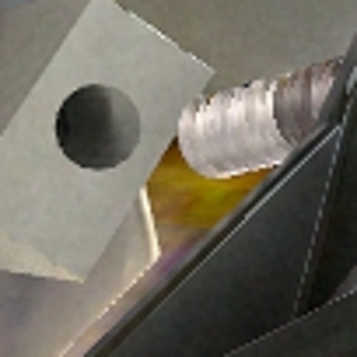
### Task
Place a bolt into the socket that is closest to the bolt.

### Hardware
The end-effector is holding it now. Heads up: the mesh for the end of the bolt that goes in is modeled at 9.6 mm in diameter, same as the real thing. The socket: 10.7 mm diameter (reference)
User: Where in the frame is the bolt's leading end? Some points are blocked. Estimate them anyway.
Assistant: [207, 138]
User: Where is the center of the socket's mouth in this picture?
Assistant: [98, 127]
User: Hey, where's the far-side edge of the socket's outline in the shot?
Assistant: [141, 125]
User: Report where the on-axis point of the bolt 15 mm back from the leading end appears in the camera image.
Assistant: [292, 115]
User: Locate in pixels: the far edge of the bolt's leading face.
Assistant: [241, 138]
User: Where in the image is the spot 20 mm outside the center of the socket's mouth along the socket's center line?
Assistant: [161, 124]
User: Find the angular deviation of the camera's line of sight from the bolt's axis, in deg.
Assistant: 39 degrees
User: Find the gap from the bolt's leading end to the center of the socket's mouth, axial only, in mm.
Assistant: 21.0 mm
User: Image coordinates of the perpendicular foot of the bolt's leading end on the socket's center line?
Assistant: [164, 124]
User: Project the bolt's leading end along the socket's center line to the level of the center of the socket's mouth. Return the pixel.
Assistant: [138, 140]
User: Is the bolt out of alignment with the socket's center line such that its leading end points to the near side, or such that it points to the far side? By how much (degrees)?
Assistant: near side, 15 degrees
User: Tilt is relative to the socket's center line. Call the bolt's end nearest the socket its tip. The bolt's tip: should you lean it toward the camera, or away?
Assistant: away
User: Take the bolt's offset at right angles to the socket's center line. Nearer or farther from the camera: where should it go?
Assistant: nearer
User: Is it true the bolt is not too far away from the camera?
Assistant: No
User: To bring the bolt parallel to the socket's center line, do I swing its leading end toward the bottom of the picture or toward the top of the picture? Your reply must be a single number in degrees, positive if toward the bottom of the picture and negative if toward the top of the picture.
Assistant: -9
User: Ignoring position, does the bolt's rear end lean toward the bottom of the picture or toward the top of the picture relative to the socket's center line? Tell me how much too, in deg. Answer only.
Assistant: up, 9 degrees
